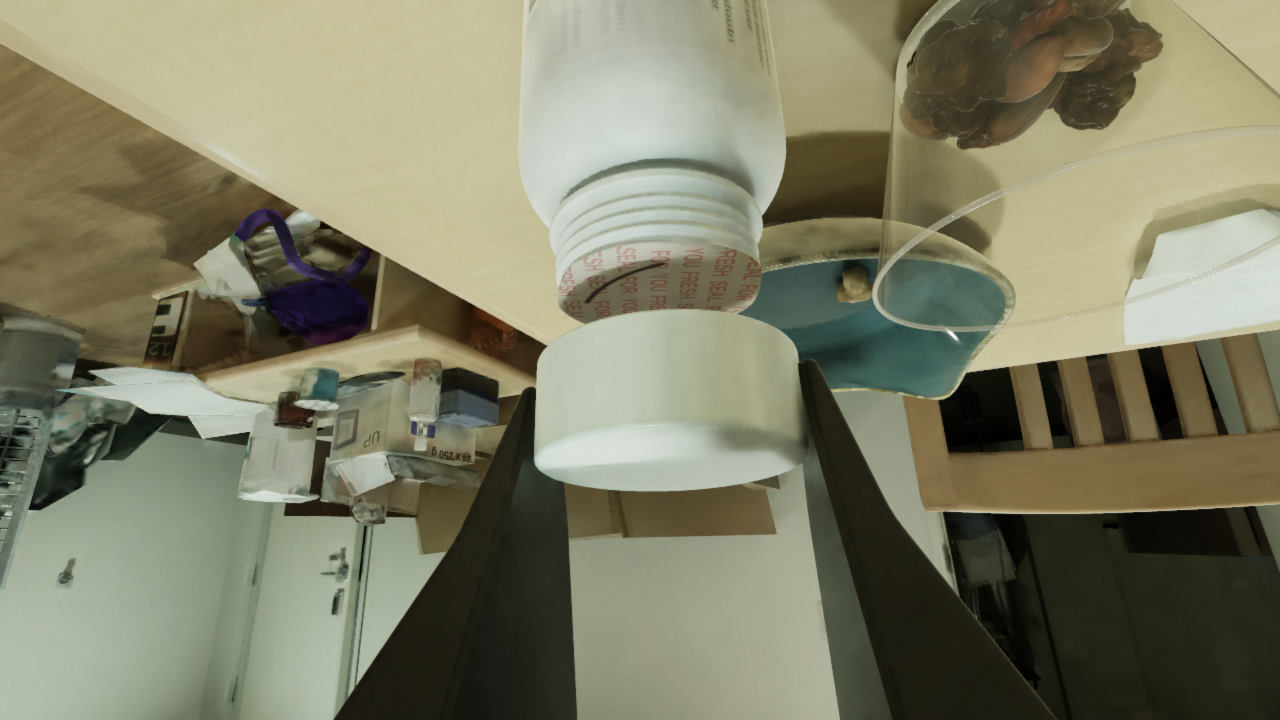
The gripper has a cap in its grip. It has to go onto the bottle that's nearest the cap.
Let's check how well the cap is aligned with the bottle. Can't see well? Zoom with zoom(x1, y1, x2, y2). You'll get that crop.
zoom(510, 40, 950, 480)
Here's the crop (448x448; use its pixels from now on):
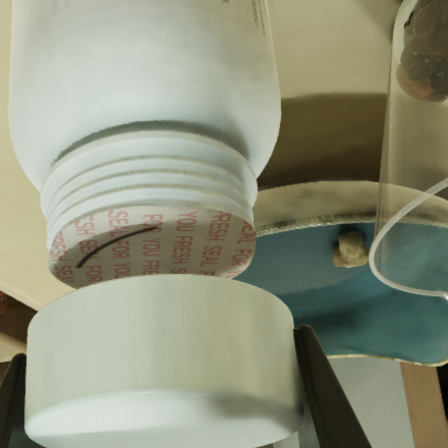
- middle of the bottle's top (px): (153, 262)
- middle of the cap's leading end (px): (159, 335)
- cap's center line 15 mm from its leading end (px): (163, 421)
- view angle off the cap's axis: 67 degrees
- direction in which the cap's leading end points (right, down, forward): [-0.03, -0.92, 0.40]
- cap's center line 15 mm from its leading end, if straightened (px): (164, 423)
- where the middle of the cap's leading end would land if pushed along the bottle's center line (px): (155, 266)
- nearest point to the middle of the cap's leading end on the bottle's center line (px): (157, 332)

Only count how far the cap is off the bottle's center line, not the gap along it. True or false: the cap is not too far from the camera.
False

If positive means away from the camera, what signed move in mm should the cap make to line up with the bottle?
-2 mm

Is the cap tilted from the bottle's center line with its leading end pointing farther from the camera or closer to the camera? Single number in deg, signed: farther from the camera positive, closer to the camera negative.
+5
